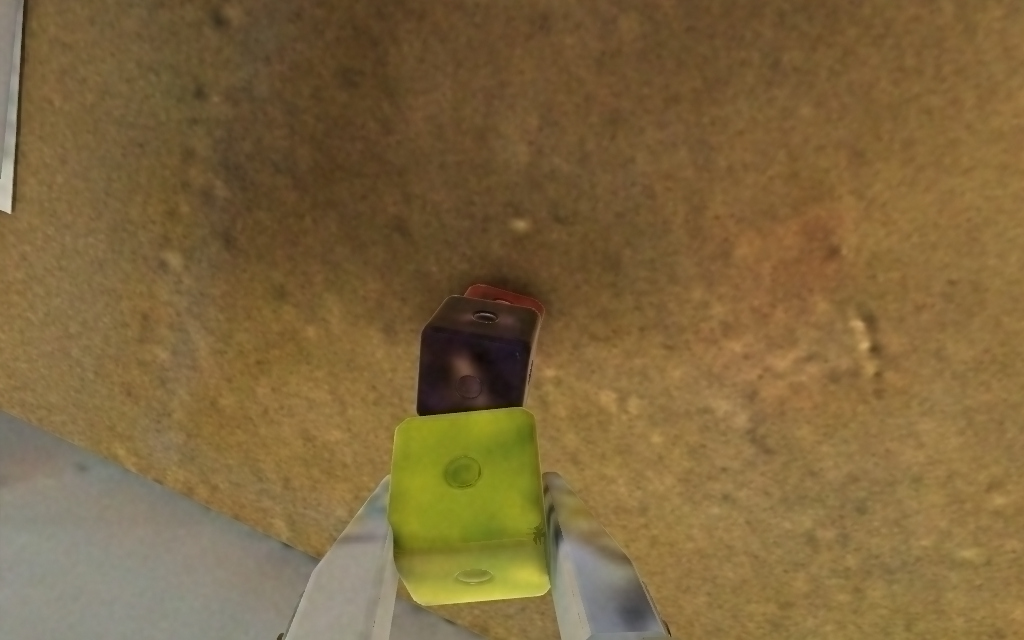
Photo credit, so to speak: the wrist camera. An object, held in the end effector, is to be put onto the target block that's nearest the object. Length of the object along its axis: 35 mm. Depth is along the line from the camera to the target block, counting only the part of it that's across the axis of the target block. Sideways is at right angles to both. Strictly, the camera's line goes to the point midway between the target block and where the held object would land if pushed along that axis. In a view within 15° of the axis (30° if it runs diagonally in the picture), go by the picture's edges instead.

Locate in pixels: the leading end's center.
(473, 445)
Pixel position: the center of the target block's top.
(468, 387)
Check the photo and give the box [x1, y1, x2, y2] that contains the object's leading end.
[395, 401, 540, 482]
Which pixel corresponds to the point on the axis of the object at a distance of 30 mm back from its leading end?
(474, 554)
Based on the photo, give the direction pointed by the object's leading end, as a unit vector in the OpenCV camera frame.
[-0.05, -0.72, 0.70]
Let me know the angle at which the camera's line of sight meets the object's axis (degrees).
58 degrees
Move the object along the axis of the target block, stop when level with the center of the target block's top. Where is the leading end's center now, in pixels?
(494, 389)
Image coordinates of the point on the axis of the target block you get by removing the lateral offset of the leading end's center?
(443, 442)
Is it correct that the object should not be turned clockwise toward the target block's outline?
No
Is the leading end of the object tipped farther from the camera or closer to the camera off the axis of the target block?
Closer
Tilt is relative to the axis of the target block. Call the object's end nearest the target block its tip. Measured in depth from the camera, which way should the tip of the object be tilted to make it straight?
Away from the camera
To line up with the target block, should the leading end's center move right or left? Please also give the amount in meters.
Left, 0.0078 m
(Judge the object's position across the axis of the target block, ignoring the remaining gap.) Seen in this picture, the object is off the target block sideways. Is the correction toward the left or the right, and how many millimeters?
Toward the left, 7.8 mm
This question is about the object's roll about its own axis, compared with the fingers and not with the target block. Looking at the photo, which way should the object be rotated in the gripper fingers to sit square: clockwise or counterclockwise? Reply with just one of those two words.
clockwise
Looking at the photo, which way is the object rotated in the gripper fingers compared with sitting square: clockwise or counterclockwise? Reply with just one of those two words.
counterclockwise
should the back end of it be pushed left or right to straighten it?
left
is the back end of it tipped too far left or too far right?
right
